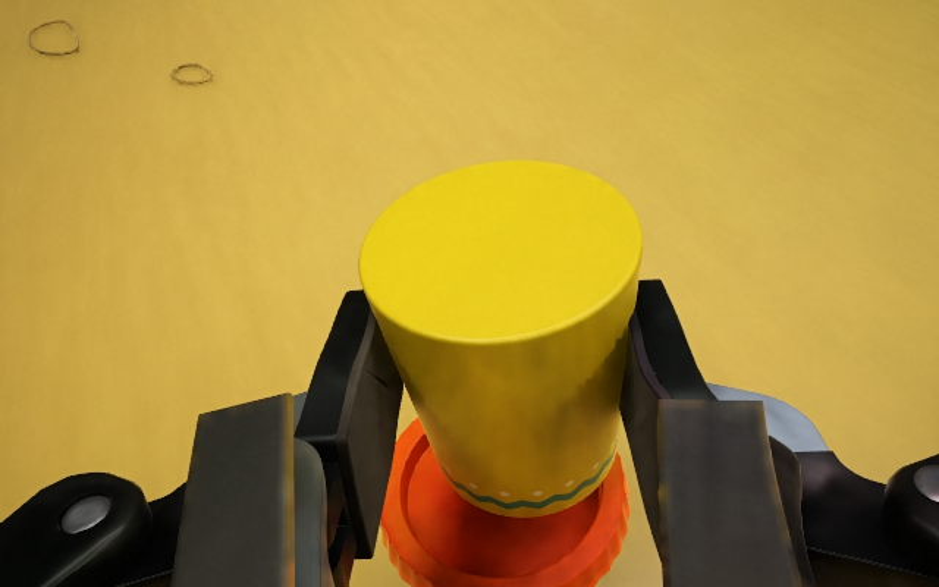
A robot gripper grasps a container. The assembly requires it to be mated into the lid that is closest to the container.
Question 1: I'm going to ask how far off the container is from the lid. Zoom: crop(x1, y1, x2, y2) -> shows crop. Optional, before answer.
crop(220, 107, 700, 587)
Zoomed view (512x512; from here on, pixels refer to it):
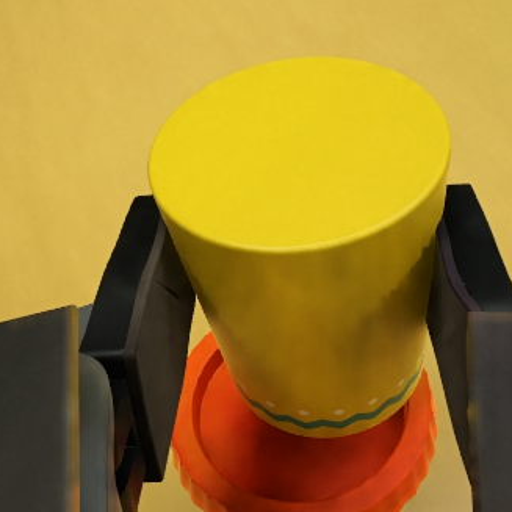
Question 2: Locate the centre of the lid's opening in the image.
(298, 397)
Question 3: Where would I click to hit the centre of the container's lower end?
(326, 352)
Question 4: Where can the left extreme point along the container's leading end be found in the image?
(230, 365)
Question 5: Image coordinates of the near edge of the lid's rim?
(309, 500)
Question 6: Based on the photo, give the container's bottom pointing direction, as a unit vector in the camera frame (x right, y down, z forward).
[0.14, 0.73, 0.67]
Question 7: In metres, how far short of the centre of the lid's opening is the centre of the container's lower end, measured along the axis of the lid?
0.008 m
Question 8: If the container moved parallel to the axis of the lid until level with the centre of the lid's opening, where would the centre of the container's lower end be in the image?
(328, 376)
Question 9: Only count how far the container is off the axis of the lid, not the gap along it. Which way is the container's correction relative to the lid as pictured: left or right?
Left
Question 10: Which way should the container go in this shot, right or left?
It should go left.
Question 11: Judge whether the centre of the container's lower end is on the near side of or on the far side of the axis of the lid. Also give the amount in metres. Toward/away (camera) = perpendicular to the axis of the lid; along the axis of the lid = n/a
Far side, 0.004 m
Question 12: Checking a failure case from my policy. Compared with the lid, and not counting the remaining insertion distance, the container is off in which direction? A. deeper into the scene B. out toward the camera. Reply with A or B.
A
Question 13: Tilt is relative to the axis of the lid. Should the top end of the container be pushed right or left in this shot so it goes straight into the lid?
Right.
